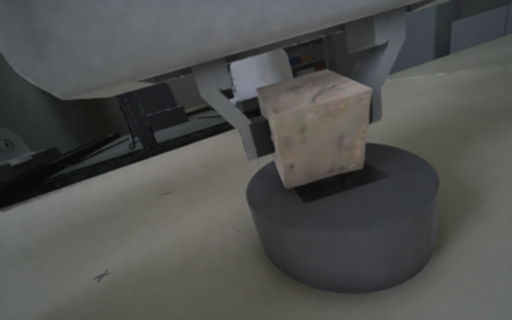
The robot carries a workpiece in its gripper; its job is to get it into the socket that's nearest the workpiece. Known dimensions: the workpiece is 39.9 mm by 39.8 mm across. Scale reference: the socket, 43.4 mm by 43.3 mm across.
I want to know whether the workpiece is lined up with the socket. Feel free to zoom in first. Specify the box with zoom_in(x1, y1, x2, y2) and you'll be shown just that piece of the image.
zoom_in(230, 10, 450, 230)
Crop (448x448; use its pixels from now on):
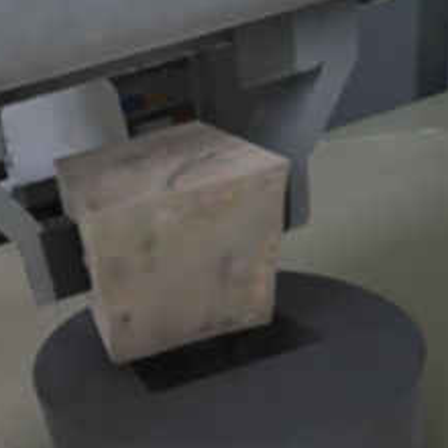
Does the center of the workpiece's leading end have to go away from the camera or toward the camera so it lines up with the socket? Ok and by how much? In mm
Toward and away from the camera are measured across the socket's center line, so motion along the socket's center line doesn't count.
toward, 3.4 mm
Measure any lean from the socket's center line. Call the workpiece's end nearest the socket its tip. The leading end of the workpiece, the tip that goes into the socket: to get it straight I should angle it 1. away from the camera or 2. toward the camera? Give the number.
2
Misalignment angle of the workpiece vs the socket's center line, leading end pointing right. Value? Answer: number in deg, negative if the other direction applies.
-5
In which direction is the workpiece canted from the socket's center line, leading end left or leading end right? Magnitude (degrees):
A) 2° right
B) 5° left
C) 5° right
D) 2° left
B
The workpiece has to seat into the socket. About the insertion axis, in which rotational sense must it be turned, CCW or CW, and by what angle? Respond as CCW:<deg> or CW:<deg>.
CCW:3
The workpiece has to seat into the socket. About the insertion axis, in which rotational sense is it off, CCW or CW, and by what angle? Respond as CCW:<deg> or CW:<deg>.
CW:3
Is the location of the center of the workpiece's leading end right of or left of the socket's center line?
left
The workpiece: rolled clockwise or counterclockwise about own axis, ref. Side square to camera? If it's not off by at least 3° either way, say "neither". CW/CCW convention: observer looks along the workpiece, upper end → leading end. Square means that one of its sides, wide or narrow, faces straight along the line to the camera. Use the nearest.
counterclockwise
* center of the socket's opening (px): [196, 330]
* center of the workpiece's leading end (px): [162, 300]
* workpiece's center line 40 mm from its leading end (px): [151, 159]
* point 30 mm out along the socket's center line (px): [180, 225]
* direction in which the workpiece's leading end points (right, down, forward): [0.22, 0.79, 0.58]
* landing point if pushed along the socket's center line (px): [167, 328]
